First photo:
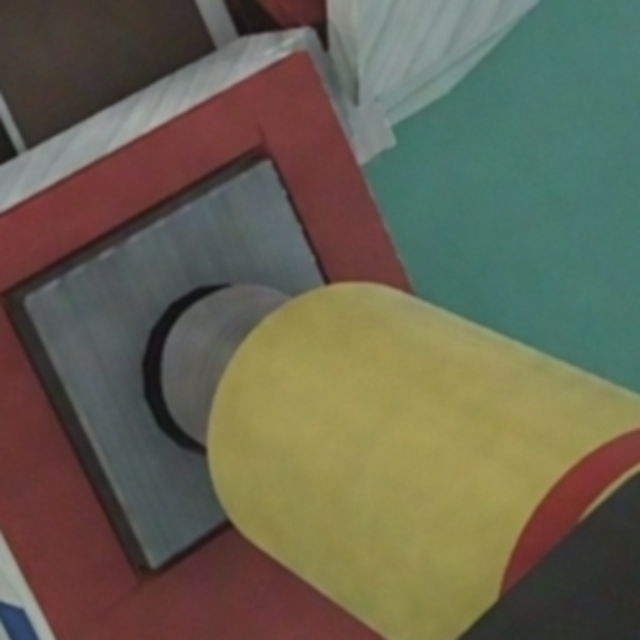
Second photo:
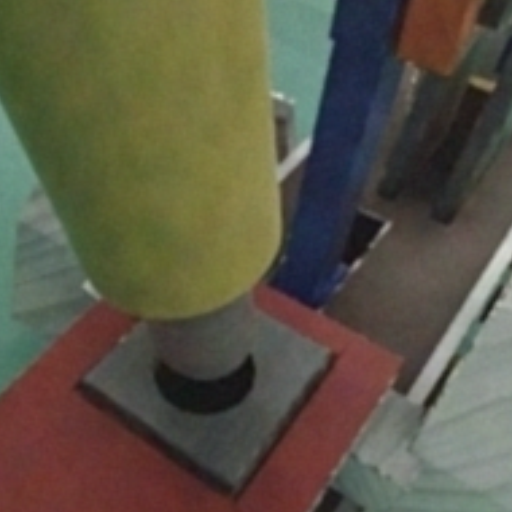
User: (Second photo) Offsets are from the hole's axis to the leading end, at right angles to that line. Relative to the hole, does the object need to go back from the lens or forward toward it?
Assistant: Forward toward the lens, 1.9 mm.
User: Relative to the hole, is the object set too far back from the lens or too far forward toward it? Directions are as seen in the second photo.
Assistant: Too far back from the lens, 1.9 mm.
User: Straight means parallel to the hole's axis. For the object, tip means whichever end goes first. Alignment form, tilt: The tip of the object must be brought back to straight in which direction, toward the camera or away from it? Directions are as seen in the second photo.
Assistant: The tip must be brought back 2° toward the camera.
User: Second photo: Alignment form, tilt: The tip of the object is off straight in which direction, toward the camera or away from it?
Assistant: The tip is off straight by 2° away from the camera.
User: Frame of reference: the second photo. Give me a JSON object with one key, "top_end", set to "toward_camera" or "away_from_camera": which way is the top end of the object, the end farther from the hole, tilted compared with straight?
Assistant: {"top_end": "toward_camera"}
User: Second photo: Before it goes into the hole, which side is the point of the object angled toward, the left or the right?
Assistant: It's angled toward the right.
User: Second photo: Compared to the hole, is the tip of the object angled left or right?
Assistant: Right.
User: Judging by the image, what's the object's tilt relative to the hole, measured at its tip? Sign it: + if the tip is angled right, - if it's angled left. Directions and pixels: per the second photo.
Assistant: 11°
